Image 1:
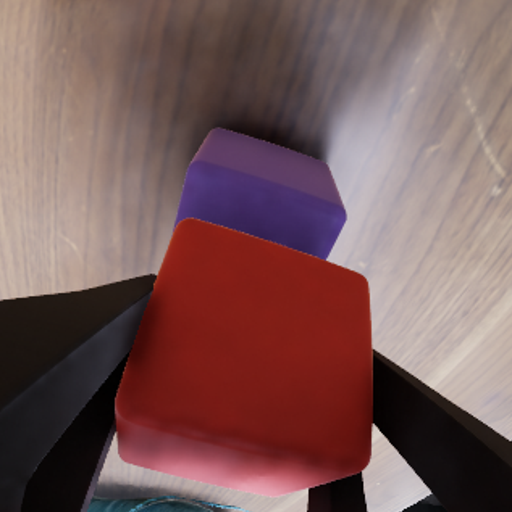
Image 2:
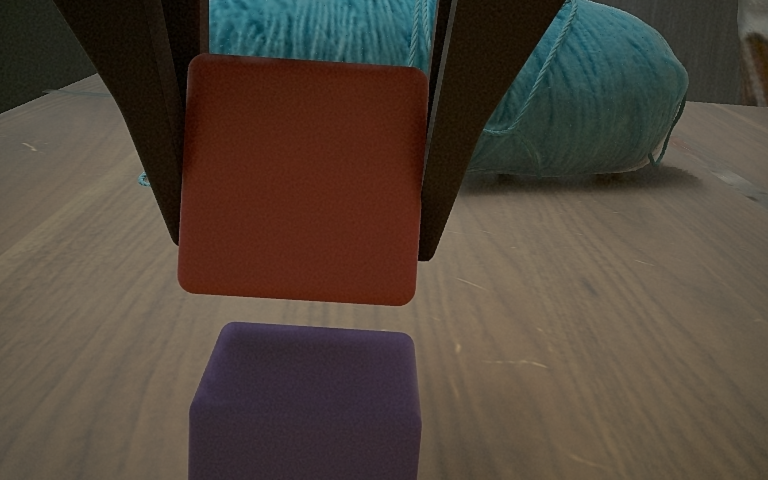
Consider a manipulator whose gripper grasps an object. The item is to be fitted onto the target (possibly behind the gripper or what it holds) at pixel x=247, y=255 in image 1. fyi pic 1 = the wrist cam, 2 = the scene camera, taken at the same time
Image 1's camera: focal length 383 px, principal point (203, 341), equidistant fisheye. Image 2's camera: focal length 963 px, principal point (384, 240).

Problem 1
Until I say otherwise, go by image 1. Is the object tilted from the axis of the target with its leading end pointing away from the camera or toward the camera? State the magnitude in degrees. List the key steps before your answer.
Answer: If it were straight, the object would be seen about 38° from end-on
It's seen about 52° from end-on
Its tail end leans 52 - 38 = 14° away from the camera, so its leading end points toward the camera
So: Toward, 14 deg

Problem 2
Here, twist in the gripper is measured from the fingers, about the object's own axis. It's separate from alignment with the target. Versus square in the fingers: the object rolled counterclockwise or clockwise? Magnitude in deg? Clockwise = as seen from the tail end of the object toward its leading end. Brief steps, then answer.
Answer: Across its leading end, its midline runs from (169, 273) to (328, 321)
Square in the fingers, that would run from (169, 272) to (328, 321)
So it's rolled about 0°
So: 0 deg

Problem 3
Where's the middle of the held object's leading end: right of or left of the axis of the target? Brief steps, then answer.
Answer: Leading end at (251, 297), target at (247, 255)
Gap along the axis ≈ 14.1 mm
Pushed straight on, it lands at (255, 264)
Its miss has a component of 8.6 px right
Scale that way ≈ 3.78 px/mm
Offset = 8.6 / 3.78 = 2.3 mm
So: Right

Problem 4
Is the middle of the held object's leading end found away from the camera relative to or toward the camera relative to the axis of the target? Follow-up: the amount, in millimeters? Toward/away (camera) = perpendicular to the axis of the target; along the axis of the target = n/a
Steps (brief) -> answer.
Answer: Image 1: leading end at (251, 297), target at (247, 255)
Image 2: leading end at (302, 289), target at (313, 361)
Let g be the gap along the axis, d the offset away from image 1's camera, and s the offset to the right in image 1
s ≈ 2.3 mm
In image 1 it looks 9.7 mm out along the axis: 0.53 g + 0.85 d - 0.02 s = 9.7
In image 2 it looks 13.7 mm out along the axis: 0.91 g + 0.4 d - 0.07 s = 13.7
Solving: g = 14.0 mm, d = 2.7 mm
So: Away, 2.7 mm

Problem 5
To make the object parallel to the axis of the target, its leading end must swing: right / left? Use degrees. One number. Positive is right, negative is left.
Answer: -3

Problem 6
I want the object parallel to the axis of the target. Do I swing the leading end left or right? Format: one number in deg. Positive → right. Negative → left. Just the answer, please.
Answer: -3

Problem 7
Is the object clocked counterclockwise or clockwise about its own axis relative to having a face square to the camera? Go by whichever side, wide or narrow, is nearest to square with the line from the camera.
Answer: Clockwise

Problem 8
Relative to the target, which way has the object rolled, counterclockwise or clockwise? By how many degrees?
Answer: Clockwise, 1 deg

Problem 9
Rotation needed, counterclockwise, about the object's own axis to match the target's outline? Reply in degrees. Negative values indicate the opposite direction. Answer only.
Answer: 1
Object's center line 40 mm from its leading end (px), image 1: (221, 462)
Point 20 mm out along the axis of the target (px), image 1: (241, 303)
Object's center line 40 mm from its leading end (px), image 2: (315, 81)
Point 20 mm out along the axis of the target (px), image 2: (318, 264)
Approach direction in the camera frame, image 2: [-0.07, 0.95, 0.29]
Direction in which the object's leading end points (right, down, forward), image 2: [-0.06, 1.00, 0.05]
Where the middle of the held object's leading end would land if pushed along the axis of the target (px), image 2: (299, 356)

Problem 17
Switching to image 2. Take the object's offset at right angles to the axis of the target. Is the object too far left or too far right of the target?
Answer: left
